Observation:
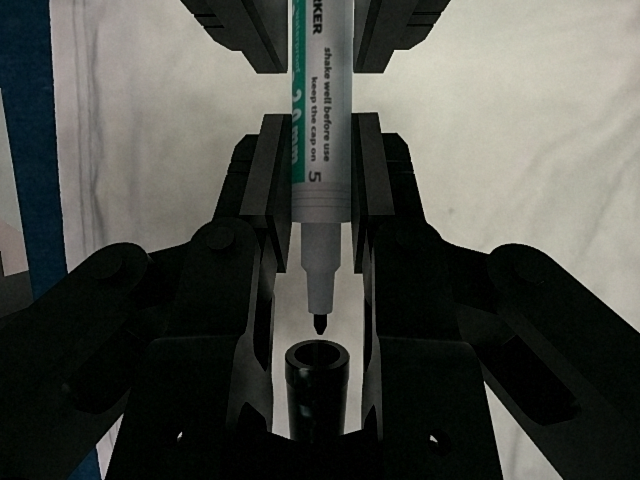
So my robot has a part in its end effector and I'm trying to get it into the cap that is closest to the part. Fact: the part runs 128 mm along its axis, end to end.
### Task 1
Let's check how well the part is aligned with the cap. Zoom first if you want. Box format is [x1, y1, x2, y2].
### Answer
[230, 220, 400, 390]
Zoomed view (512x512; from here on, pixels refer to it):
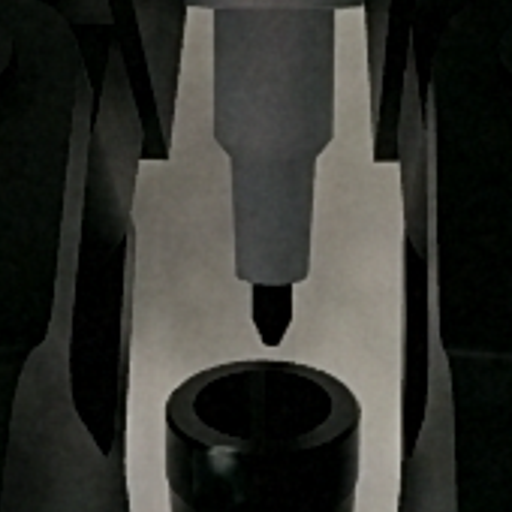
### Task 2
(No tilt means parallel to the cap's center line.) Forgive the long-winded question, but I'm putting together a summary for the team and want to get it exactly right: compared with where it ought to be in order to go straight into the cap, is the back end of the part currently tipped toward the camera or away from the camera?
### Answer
Away
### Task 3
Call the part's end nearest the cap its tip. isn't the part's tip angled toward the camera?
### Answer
yes
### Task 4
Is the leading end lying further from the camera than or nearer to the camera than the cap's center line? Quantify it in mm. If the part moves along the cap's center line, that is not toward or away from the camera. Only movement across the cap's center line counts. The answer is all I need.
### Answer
Further, 10 mm
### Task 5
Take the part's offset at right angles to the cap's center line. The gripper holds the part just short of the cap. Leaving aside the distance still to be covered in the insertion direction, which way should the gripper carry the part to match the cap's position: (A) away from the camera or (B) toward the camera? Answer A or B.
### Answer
B
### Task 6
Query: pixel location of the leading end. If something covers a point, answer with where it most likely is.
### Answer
(271, 344)
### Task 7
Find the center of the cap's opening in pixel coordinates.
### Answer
(263, 402)
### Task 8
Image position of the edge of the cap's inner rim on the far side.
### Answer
(263, 370)
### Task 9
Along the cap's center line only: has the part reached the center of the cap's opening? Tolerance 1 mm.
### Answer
Yes
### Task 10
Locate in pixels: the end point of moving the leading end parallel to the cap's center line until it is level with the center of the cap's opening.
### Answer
(271, 350)
